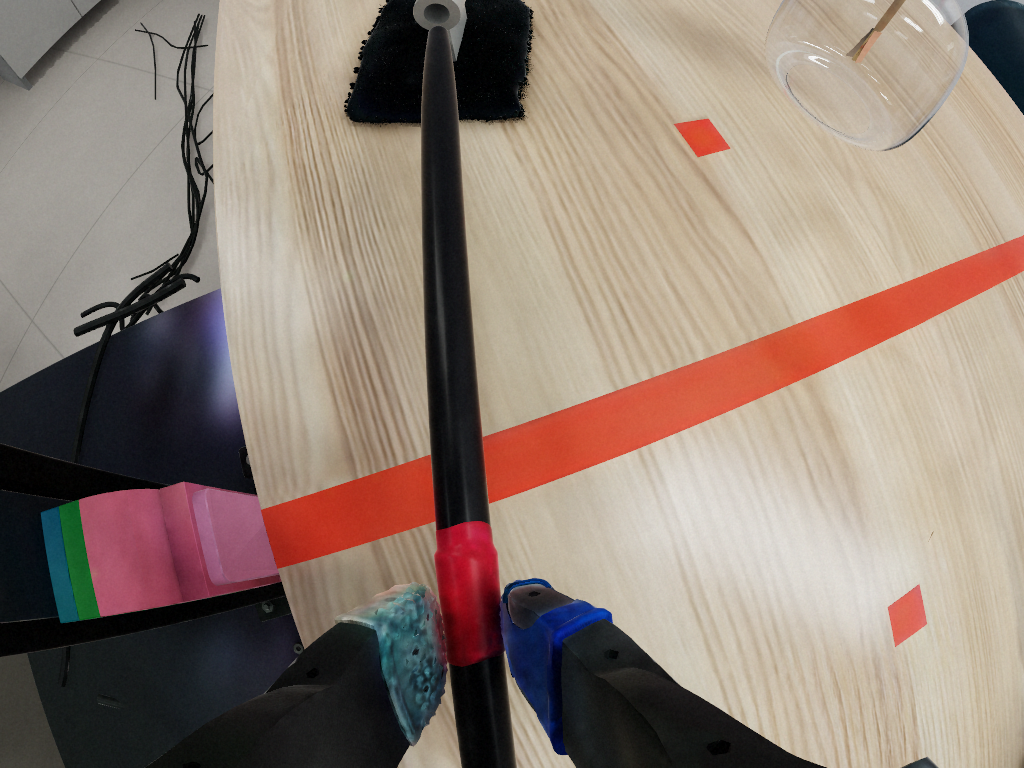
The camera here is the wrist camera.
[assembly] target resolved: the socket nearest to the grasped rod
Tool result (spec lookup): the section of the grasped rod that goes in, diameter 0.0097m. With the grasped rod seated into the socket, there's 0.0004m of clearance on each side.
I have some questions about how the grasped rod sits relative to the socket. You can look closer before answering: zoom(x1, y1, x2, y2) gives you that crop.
zoom(400, 0, 510, 110)
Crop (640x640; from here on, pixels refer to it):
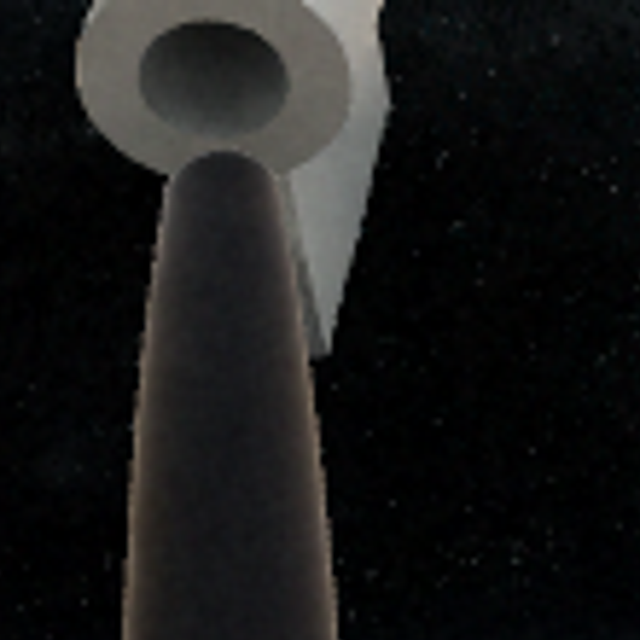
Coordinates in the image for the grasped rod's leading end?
[221, 179]
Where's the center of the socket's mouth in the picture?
[213, 80]
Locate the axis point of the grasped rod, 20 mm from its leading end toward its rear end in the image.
[223, 343]
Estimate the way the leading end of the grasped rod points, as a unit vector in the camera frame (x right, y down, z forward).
[-0.10, -0.94, 0.31]
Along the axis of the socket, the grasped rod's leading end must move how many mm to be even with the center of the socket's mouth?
16 mm
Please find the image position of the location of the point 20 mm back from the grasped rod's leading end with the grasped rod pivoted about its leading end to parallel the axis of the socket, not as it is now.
[165, 359]
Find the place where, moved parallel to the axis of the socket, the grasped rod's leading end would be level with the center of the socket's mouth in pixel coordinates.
[261, 55]
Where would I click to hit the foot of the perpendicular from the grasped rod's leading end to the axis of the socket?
[171, 204]
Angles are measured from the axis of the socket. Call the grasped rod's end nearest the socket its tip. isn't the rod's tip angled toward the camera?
no
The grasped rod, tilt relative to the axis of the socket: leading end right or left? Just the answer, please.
Left
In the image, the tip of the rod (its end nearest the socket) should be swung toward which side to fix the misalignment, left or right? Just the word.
right
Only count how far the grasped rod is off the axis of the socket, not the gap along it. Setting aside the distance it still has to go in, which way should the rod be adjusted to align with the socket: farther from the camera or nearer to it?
Farther
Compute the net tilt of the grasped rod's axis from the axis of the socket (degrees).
11
